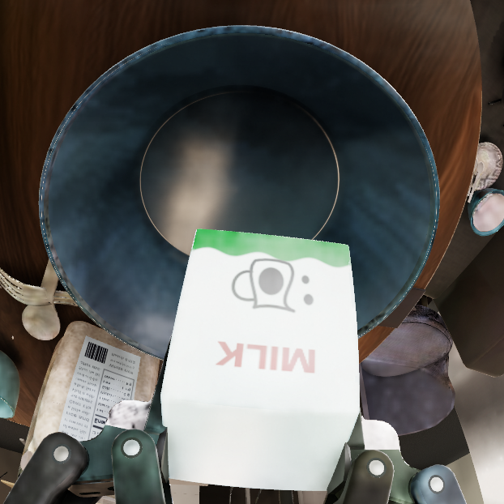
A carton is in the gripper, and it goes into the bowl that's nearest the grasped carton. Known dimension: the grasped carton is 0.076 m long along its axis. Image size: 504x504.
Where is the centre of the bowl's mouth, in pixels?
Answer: [242, 256]
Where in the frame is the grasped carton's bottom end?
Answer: [266, 276]
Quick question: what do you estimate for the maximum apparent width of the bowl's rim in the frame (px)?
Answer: 392 px
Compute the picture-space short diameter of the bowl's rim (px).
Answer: 334 px
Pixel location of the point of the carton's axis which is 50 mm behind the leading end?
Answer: [255, 407]
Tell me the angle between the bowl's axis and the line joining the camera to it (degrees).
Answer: 37 degrees
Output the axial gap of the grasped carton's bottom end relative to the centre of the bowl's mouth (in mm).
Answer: 12.2 mm
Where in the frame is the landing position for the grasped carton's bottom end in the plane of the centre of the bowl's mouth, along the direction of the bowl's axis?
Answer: [264, 257]
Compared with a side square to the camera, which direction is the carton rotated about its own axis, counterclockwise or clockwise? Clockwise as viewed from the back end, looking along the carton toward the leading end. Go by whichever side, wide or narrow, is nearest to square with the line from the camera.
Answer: Clockwise
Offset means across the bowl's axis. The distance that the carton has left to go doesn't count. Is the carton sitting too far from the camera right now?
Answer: Yes
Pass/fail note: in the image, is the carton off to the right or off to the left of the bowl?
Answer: Off to the right
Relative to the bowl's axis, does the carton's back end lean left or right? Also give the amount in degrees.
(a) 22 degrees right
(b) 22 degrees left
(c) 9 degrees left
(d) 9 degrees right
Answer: c
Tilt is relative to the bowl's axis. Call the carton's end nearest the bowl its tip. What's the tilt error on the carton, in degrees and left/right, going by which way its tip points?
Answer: 9° right
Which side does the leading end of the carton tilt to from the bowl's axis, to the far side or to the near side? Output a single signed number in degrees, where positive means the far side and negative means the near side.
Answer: -16
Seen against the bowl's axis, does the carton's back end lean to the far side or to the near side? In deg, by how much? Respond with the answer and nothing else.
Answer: Far side, 16 degrees
